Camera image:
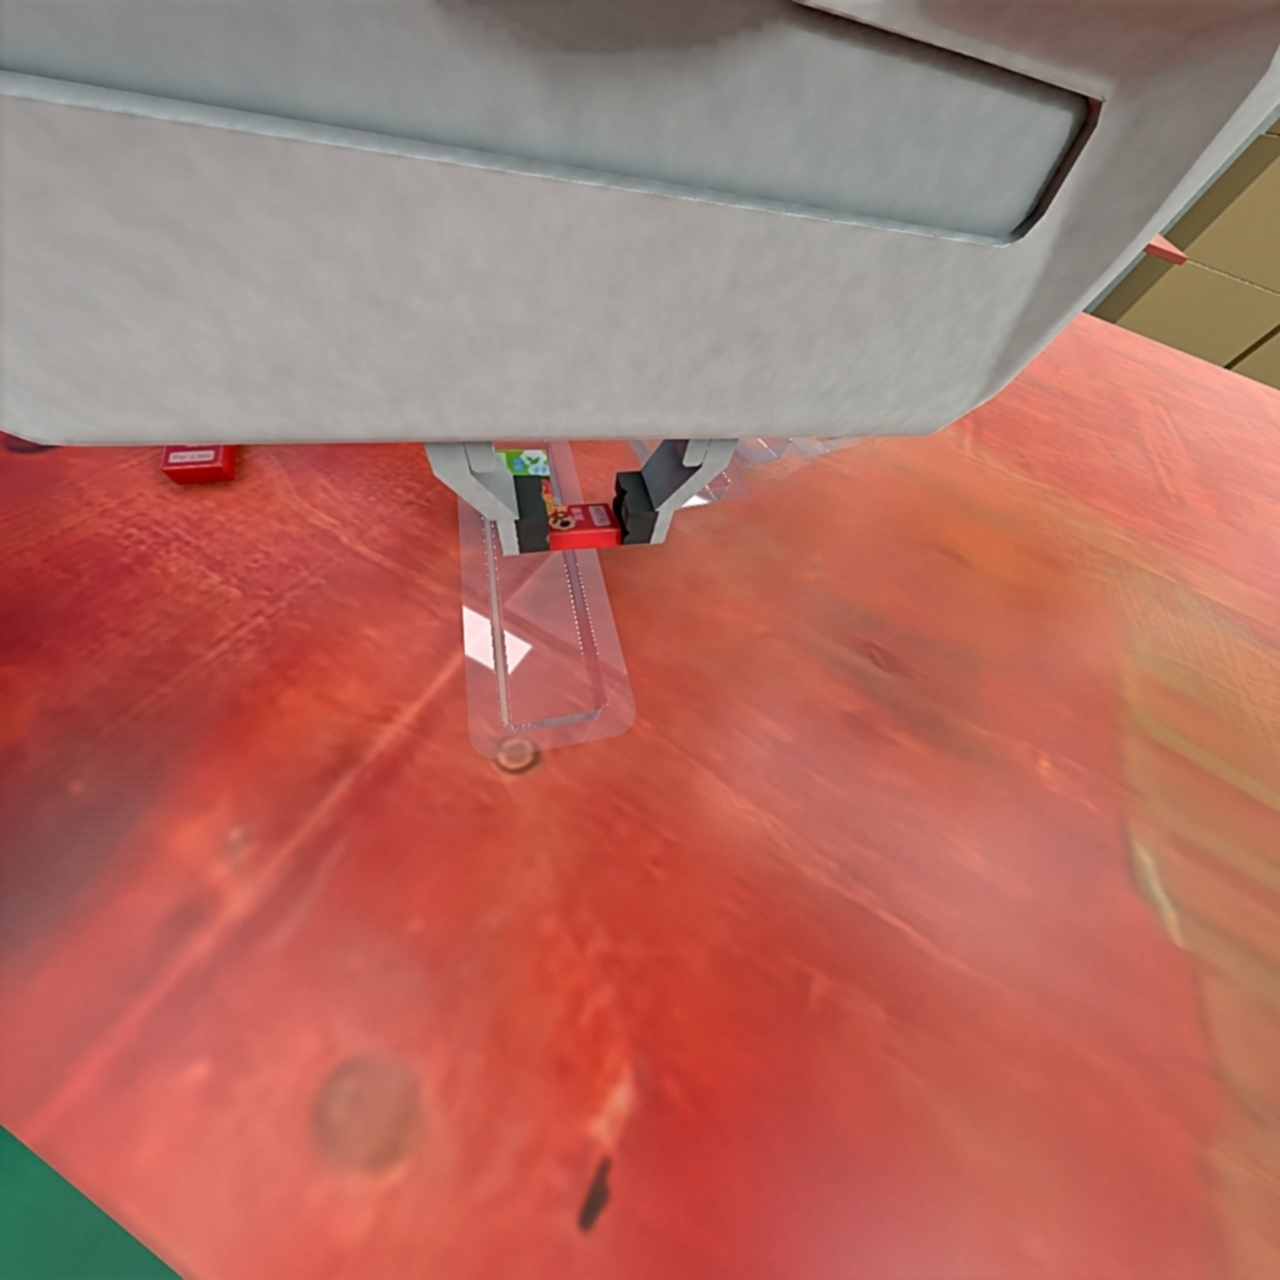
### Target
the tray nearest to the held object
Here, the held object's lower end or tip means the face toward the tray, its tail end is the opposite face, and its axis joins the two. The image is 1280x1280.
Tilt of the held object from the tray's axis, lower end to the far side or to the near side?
near side
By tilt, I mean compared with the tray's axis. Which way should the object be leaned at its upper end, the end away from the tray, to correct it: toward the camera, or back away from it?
Toward the camera
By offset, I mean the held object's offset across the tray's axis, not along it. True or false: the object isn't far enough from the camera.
False
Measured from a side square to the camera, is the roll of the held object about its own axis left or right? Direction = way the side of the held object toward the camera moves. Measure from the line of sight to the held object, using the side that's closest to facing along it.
right
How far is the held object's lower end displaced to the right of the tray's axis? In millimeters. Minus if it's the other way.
17
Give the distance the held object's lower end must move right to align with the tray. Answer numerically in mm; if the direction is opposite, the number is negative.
-17
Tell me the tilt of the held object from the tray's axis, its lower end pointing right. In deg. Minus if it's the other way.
3
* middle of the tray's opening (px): [531, 550]
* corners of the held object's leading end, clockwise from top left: [540, 522], [613, 518], [624, 547], [546, 553]
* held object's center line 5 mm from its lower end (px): [582, 522]
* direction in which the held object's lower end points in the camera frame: [-0.12, 0.64, 0.76]
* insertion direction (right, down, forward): [-0.18, 0.51, 0.84]
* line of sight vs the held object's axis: 55°
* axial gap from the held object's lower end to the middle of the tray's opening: 5 mm
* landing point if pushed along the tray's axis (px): [581, 545]
